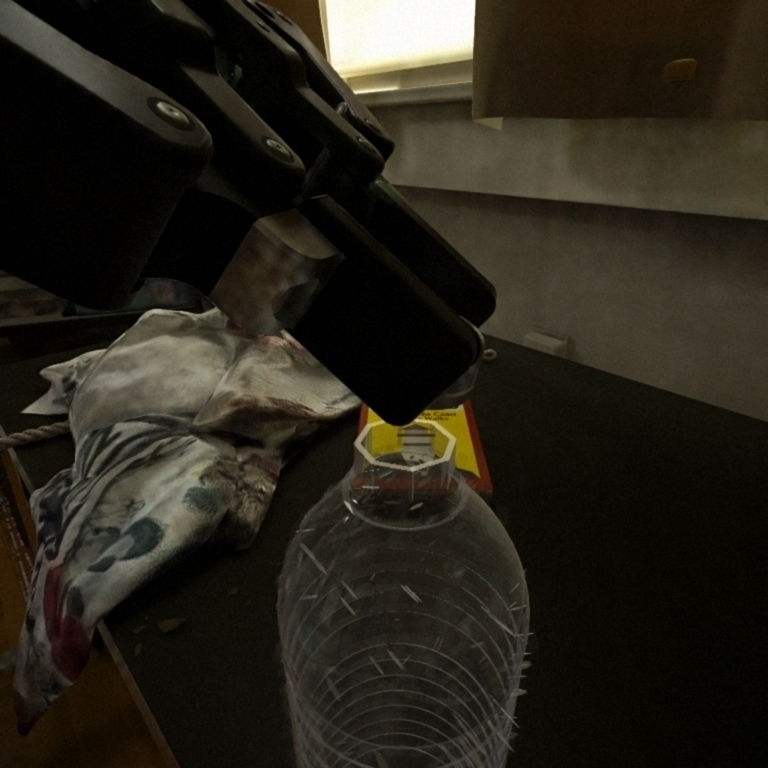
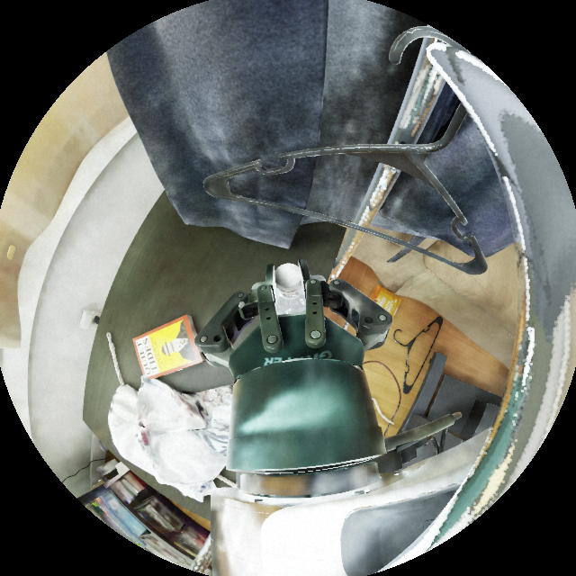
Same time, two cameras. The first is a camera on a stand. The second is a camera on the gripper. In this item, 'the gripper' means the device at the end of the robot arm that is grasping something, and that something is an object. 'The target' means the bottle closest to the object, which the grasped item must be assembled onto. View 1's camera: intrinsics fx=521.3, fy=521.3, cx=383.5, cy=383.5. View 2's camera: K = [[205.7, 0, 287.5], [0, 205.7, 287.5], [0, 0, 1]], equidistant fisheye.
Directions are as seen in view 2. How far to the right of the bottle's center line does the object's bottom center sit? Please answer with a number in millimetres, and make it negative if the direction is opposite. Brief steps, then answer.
Bottom at (288, 280), bottle at (289, 284)
Gap along the axis ≈ 16.5 mm
Pushed straight on, it lands at (289, 284)
Its miss has a component of 0.2 px left
Scale that way ≈ 0.91 px/mm
Offset = 0.2 / 0.91 = 0.2 mm
Answer: -0.2
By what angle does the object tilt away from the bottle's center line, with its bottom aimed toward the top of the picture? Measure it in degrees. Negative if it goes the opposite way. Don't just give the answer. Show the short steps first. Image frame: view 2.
Bottom at (288, 280)
10 mm back along its center line: (288, 275)
If it were straight, that would be at (288, 277)
The difference has a component of 2.2 px toward the top of the picture
At about 0.98 px/mm, that's 2.2 / 0.98 = 2.2 mm
Its upper end leans asin(2.2 / 10) = 13° that way, so its bottom points toward the bottom of the picture
Answer: -13
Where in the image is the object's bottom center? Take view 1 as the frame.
(406, 373)
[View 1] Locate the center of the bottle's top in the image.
(405, 441)
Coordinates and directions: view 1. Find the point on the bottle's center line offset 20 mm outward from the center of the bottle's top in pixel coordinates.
(407, 358)
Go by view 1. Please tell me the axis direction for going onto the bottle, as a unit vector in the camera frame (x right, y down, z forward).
[0.00, 0.90, 0.43]
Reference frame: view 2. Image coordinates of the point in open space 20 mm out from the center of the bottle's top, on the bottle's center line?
(288, 279)
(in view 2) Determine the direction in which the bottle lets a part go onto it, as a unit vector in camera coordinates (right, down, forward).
[0.04, 0.23, 0.97]
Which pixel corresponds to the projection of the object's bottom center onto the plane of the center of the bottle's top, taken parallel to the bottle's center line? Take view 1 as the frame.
(404, 440)
